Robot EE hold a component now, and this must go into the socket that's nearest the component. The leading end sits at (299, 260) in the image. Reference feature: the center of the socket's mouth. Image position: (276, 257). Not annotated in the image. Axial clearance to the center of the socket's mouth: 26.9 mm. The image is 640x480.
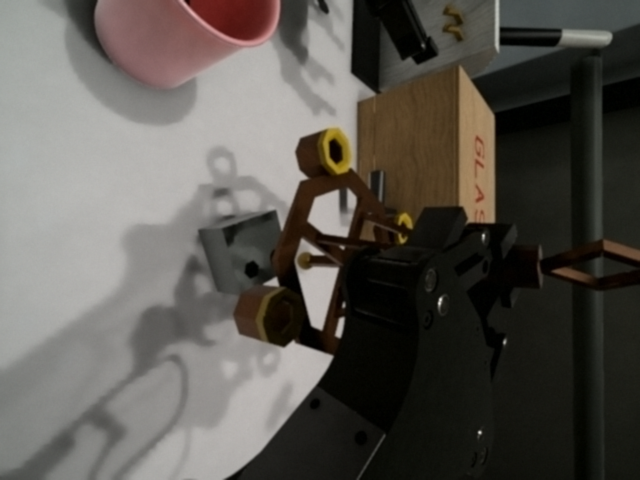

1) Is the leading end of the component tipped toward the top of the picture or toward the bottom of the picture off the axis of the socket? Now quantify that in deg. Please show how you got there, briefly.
Leading end at (299, 260)
50 mm back along its center line: (363, 262)
If it were straight, that would be at (362, 264)
The difference has a component of 1.9 px toward the top of the picture
At about 1.78 px/mm, that's 1.9 / 1.78 = 1.1 mm
Its rear end leans asin(1.1 / 50) = 1° that way, so its leading end points toward the bottom of the picture
Final answer: Down, 1 deg

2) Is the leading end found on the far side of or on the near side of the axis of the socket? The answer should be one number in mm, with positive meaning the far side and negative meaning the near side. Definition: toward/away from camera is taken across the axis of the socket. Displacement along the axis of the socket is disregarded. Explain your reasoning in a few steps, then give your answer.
Leading end at (299, 260), socket at (276, 257)
Gap along the axis ≈ 26.9 mm
Pushed straight in, it lands at (273, 259)
Its miss has a component of 3.3 px to the near side
Scale that way ≈ 1.05 px/mm
Offset = 3.3 / 1.05 = 3.1 mm
Final answer: -3.1
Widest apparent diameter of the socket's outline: 18 px
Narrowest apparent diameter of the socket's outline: 14 px
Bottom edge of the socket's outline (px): (276, 266)
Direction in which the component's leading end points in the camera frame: [-0.76, 0.03, 0.65]
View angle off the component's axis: 46 deg
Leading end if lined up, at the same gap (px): (303, 258)
